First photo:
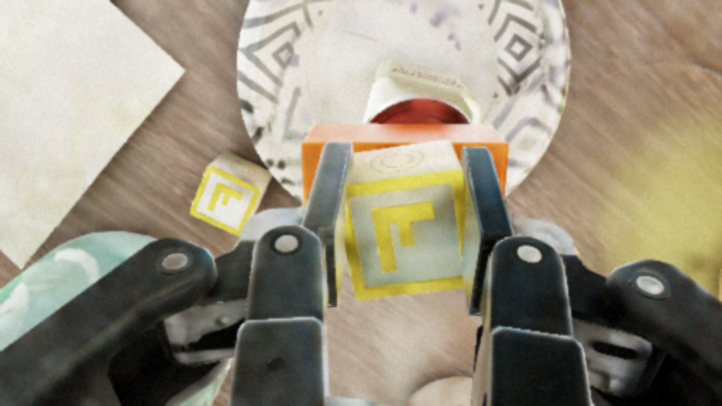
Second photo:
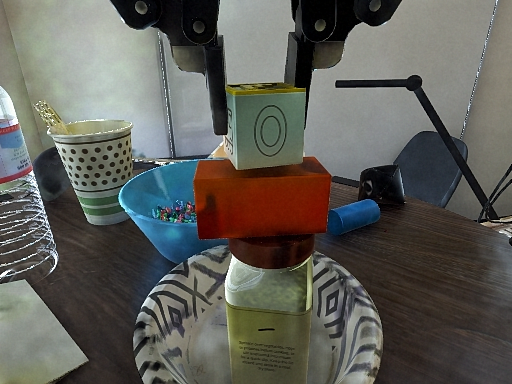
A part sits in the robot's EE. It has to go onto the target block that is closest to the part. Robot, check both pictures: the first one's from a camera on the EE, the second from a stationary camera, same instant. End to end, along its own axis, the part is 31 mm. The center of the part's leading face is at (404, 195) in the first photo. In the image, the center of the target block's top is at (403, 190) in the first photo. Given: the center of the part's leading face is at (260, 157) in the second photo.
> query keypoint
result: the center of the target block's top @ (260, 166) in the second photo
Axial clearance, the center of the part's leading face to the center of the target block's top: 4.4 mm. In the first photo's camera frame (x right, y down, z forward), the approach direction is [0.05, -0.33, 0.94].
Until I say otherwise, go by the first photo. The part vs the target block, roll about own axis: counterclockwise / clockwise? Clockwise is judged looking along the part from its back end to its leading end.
counterclockwise
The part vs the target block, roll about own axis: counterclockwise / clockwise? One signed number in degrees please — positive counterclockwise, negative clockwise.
+9
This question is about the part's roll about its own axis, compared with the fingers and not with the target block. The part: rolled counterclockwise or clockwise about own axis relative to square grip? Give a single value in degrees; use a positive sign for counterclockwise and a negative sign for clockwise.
+11
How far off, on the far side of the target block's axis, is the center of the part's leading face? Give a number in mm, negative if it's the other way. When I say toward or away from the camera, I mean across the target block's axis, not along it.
0
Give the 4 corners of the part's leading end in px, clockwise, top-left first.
(344, 153), (450, 137), (462, 235), (362, 248)
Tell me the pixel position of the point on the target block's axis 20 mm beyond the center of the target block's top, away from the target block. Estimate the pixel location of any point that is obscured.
(405, 214)
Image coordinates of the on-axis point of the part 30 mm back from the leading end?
(406, 237)
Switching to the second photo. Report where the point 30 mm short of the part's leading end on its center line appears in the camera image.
(260, 88)
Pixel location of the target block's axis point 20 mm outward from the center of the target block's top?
(260, 123)
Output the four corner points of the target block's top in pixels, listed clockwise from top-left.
(197, 159), (315, 155), (332, 174), (192, 180)
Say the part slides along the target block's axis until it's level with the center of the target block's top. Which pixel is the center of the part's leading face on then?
(260, 166)
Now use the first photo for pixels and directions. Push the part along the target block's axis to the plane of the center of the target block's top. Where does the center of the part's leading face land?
(404, 190)
